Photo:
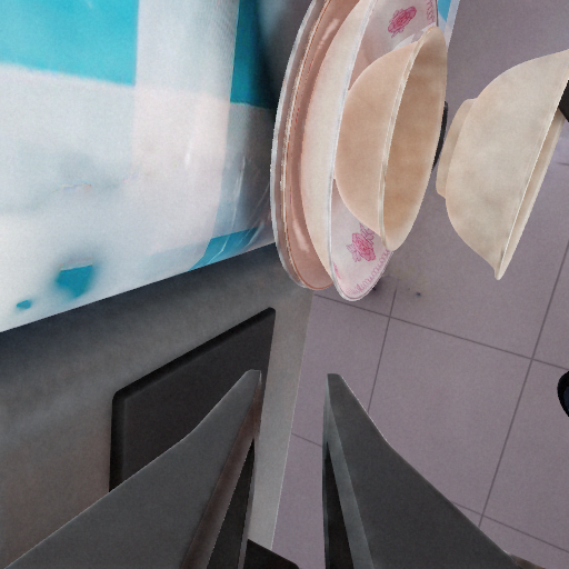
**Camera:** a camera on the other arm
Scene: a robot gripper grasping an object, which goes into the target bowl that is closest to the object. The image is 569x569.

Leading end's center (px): [453, 148]
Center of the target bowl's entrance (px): [417, 144]
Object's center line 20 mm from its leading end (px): [492, 156]
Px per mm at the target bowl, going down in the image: 2.0
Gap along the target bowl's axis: 19 mm
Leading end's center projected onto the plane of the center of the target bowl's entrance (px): [417, 142]
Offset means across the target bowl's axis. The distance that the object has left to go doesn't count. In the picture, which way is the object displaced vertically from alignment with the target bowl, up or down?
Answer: Up
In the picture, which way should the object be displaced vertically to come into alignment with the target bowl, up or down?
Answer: Down
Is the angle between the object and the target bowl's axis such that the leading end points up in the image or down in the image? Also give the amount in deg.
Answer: 4° up
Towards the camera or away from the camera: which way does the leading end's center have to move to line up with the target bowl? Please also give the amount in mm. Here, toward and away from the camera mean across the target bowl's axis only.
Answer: Hard to tell from this view: probably between 8 mm towards and 4 mm away. A closer look or another angle would help.
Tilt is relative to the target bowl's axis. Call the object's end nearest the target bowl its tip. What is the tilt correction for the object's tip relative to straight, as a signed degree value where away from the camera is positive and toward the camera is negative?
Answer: -3°
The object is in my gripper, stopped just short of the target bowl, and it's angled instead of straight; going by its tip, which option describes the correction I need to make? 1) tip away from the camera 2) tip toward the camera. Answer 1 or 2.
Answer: 2
